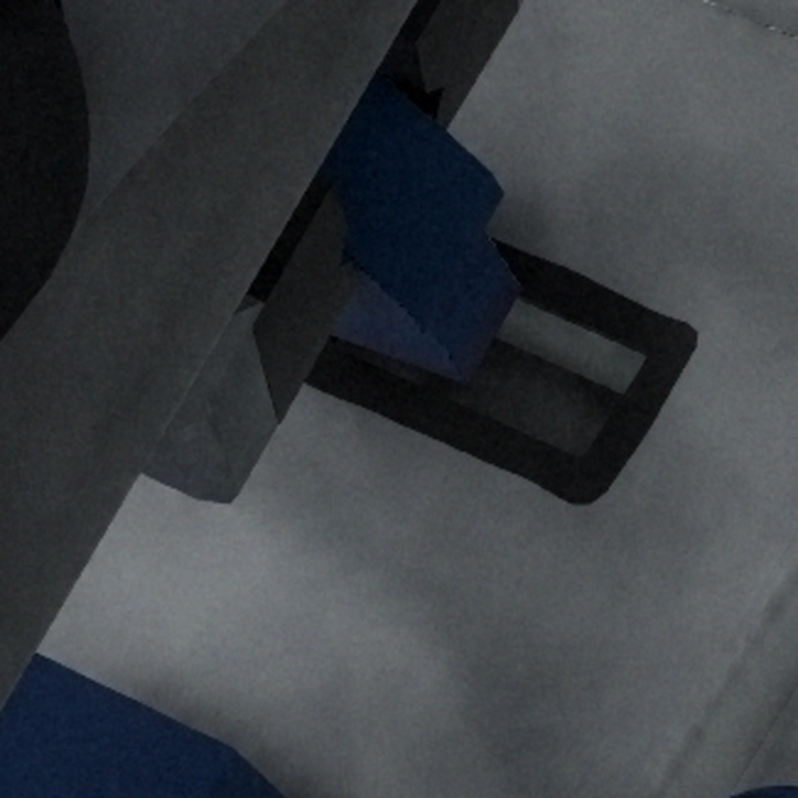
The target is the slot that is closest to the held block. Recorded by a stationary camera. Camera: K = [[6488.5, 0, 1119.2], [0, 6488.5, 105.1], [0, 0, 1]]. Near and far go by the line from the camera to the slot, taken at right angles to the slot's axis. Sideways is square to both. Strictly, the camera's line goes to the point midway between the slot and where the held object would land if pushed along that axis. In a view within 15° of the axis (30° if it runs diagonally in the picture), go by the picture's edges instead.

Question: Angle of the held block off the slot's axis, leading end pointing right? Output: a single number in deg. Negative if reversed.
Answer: -4

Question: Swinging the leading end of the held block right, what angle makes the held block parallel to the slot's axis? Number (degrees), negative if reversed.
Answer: 4

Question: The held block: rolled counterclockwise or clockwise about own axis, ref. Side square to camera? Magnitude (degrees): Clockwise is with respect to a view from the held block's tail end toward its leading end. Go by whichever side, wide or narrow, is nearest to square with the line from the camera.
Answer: counterclockwise, 31°

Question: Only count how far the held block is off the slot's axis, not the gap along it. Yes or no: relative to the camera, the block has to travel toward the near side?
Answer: Yes

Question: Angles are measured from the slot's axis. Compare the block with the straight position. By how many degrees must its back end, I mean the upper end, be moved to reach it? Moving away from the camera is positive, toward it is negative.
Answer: +3°

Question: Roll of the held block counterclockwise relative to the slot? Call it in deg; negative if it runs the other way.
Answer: 5

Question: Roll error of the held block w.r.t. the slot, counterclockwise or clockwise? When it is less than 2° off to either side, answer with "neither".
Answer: counterclockwise
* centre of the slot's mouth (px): (486, 347)
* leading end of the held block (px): (360, 288)
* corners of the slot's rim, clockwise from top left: (393, 237), (652, 352), (582, 461), (323, 343)
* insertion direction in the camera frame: [0.29, 0.49, 0.82]
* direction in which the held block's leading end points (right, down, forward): [0.21, 0.49, 0.85]

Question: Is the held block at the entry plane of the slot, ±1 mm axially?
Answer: no
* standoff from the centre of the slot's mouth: 3.8 mm
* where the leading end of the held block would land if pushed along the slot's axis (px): (385, 318)
